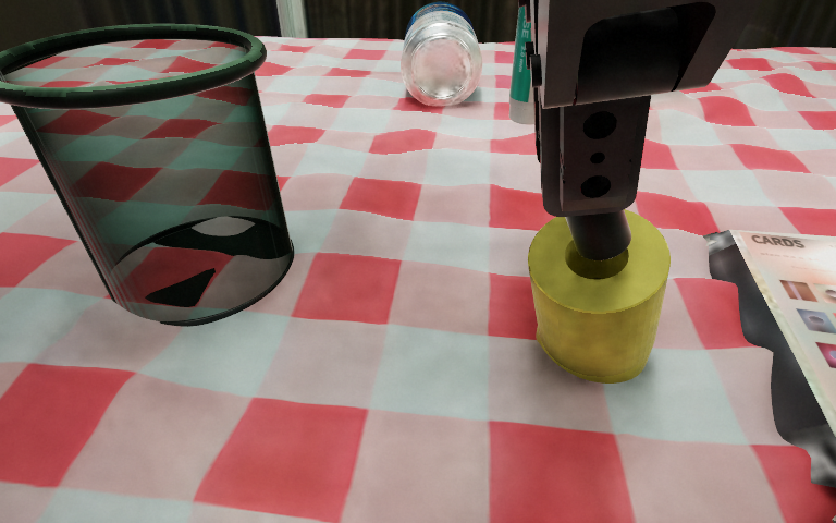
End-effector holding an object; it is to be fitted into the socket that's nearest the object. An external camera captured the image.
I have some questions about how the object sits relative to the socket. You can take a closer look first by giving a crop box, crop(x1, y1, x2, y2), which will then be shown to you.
crop(540, 190, 660, 310)
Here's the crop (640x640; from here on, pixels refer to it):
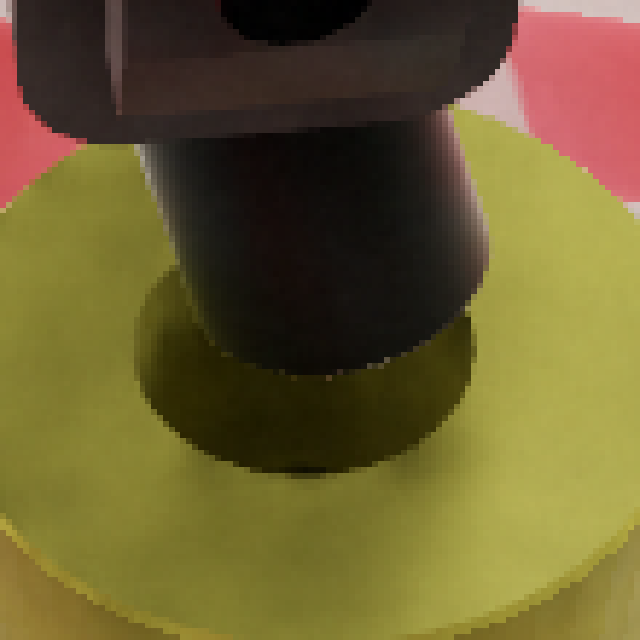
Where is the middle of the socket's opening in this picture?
(300, 344)
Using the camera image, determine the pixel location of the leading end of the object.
(337, 270)
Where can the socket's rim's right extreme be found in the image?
(475, 346)
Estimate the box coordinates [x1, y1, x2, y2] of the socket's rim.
[131, 221, 474, 476]
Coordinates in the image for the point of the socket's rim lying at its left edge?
(131, 341)
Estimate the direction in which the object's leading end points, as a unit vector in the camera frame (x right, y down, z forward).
[0.45, 0.64, 0.63]
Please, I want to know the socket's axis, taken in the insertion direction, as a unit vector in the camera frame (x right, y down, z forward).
[0.26, 0.60, 0.76]
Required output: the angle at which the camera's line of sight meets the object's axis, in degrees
44°
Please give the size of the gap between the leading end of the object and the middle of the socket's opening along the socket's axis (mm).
7 mm
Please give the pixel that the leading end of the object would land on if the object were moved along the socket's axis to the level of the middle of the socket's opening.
(335, 346)
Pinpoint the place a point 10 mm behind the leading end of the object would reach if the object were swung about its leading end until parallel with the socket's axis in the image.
(341, 154)
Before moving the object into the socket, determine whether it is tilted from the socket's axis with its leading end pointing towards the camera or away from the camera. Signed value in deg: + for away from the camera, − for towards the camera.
-4
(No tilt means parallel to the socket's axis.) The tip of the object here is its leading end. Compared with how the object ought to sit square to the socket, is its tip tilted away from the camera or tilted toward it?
Toward it
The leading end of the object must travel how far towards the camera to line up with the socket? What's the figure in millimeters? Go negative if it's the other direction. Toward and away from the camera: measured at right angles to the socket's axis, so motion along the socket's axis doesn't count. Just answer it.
0
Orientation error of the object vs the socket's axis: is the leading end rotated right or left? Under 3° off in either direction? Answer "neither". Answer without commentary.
Right
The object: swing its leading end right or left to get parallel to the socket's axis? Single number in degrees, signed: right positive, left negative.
-13
